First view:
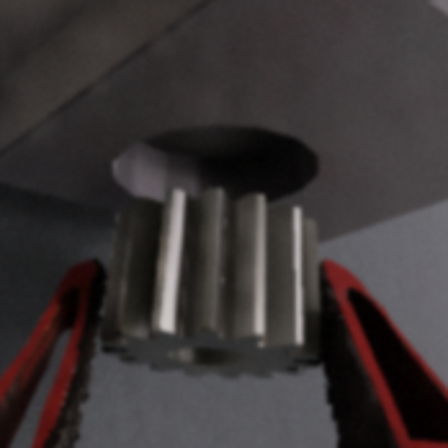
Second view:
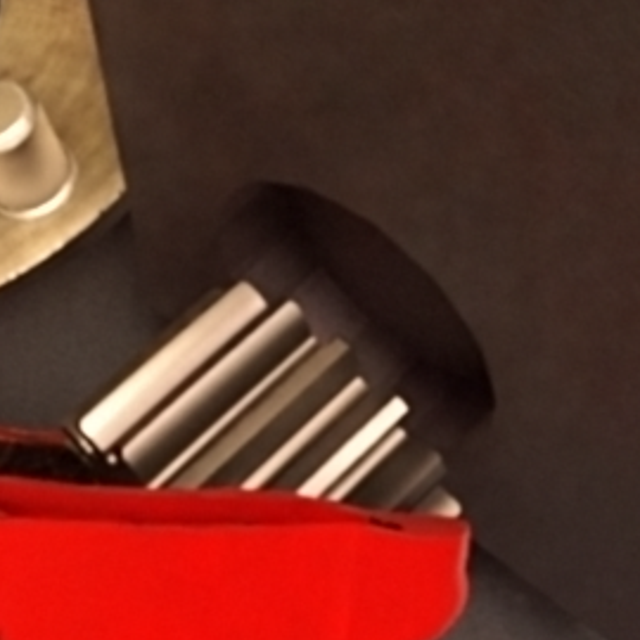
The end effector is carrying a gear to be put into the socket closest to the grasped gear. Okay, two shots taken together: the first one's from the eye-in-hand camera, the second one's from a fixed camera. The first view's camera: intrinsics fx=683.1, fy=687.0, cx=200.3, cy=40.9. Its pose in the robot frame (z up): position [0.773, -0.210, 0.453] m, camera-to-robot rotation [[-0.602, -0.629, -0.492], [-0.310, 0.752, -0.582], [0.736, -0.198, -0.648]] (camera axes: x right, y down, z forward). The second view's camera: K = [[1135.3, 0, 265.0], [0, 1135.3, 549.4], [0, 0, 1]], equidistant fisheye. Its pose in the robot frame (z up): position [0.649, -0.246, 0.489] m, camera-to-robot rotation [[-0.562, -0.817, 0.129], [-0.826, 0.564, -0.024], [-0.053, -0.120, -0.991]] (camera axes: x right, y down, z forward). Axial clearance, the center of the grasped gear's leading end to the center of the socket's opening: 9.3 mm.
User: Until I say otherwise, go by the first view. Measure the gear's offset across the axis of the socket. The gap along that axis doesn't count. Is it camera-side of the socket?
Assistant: No.

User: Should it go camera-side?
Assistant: Yes.

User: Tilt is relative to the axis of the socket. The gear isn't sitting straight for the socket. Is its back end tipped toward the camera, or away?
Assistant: Toward

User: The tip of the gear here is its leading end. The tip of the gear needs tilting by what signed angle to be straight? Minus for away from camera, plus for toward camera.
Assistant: +2°

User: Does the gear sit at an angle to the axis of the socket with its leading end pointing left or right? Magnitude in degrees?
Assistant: 5° right

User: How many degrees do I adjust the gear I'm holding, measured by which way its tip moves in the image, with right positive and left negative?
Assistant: -5°
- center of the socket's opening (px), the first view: x=216, y=172
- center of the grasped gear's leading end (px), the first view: x=216, y=227
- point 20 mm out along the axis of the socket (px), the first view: x=219, y=269
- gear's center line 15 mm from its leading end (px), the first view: x=212, y=301
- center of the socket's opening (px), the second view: x=349, y=322
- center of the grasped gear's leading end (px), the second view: x=331, y=417
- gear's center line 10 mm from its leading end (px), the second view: x=273, y=471
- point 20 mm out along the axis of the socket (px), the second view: x=242, y=433
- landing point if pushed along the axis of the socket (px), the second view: x=377, y=367
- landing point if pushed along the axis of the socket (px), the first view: x=215, y=186

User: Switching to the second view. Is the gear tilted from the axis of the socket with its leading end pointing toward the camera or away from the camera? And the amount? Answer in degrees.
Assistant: 3° toward

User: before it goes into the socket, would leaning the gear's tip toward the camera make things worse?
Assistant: yes
